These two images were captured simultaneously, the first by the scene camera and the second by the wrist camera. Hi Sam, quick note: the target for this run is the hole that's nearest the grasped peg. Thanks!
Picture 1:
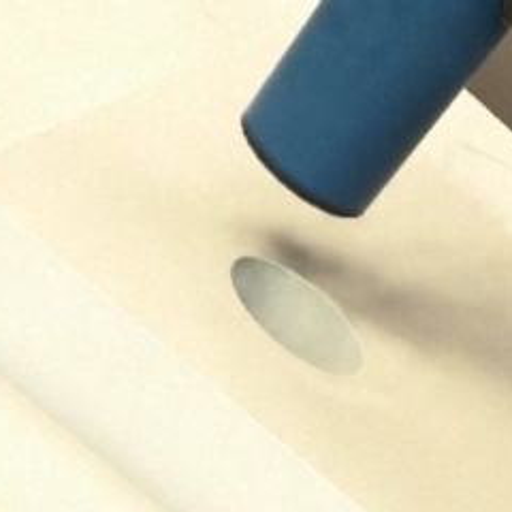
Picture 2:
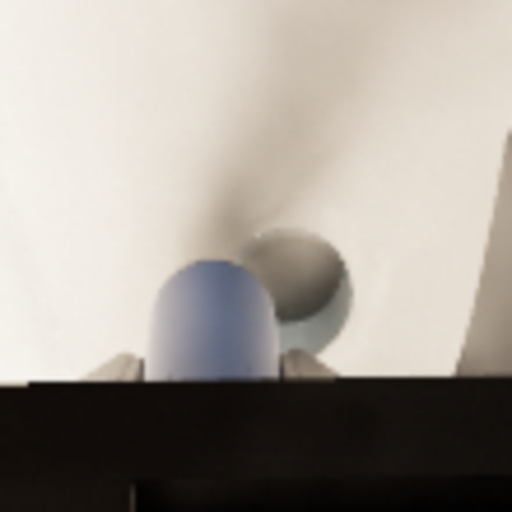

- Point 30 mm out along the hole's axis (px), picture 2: (299, 380)
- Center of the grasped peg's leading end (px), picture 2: (212, 322)
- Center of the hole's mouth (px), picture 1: (299, 314)
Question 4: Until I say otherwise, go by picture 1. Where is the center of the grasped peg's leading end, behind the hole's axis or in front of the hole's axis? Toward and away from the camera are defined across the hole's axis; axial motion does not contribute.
Behind
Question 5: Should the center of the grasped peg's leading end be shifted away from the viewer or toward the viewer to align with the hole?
Toward
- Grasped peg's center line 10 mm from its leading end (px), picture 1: (360, 88)
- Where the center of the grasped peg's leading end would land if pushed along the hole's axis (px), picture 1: (242, 246)
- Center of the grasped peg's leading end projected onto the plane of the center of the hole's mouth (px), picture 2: (213, 293)
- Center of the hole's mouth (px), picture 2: (288, 293)
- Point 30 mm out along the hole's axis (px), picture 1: (483, 85)
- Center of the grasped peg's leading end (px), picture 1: (301, 166)
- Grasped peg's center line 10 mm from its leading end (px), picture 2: (212, 352)
